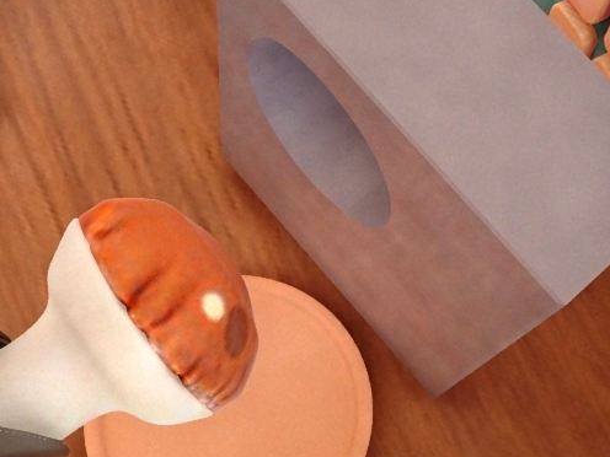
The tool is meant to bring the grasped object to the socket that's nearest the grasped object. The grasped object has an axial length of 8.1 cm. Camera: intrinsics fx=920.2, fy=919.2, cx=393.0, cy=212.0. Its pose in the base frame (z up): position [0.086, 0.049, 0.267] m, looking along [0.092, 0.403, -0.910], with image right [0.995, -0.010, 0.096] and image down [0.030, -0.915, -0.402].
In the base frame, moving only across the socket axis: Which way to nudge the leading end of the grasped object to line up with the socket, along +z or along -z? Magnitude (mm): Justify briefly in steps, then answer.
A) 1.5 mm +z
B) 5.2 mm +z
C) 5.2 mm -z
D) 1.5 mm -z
Move down in the image ≈ -10.8 mm, along [0.63, -0.70, -0.35]
Move farther from the camera ≈ -1.5 mm, along [-0.23, 0.26, -0.94]
z: -10.8 × -0.35 + -1.5 × -0.94 = 5.2 mm
Answer: B
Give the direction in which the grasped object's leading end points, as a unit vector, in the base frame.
[0.80, 0.60, 0.03]
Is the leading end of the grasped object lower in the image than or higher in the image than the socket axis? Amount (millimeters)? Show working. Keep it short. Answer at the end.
Leading end at [230, 261], socket at [316, 135]
Gap along the axis ≈ 32.3 mm
Pushed straight in, it lands at [343, 175]
Its miss has a component of 47.7 px down in the image
Scale that way ≈ 4.43 px/mm
Offset = 47.7 / 4.43 = 10.8 mm
Answer: 10.8 mm lower
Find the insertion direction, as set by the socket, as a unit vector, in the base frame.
[0.75, 0.67, 0.00]
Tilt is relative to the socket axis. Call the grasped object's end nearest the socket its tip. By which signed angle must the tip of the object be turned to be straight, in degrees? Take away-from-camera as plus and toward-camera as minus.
+3°
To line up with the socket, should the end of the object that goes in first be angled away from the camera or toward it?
away
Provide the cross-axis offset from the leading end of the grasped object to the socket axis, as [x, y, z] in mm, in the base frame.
[-6.4, 7.2, 5.1]
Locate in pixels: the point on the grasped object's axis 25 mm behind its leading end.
[129, 327]
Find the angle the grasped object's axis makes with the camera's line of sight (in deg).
83
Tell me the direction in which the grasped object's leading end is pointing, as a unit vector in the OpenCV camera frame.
[0.79, -0.54, 0.29]
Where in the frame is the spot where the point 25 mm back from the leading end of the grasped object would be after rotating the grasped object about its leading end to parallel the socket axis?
[134, 334]
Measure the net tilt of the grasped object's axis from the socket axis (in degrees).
5
